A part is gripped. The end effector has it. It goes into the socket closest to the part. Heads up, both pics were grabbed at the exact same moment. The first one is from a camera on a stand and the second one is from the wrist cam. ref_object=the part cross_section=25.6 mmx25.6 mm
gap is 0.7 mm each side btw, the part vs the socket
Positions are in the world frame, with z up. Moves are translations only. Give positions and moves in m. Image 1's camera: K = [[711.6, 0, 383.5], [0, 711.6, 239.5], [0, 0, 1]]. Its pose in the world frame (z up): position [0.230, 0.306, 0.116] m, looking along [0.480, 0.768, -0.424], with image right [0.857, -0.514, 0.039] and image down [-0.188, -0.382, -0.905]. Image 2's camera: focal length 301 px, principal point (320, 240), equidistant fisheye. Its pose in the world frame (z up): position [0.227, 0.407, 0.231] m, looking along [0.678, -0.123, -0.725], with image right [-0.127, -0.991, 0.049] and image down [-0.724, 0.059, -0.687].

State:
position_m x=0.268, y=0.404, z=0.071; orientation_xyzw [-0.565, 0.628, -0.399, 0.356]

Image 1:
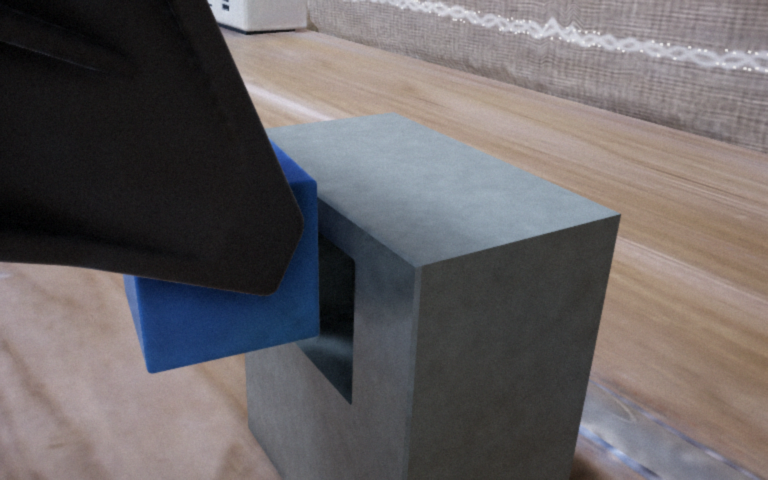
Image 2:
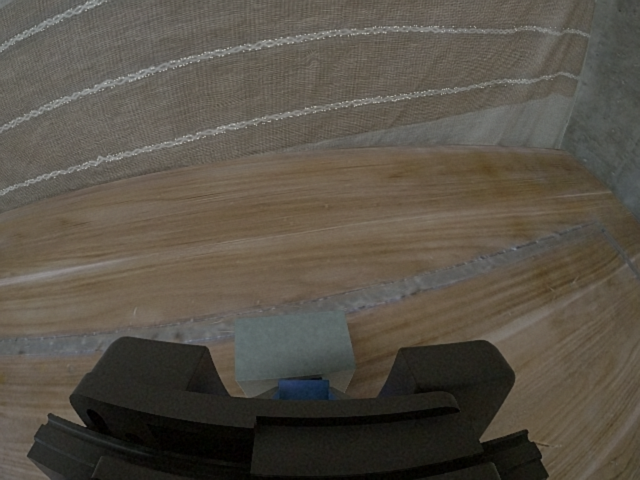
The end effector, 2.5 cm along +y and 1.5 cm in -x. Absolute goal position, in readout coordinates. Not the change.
x=0.253, y=0.429, z=0.071
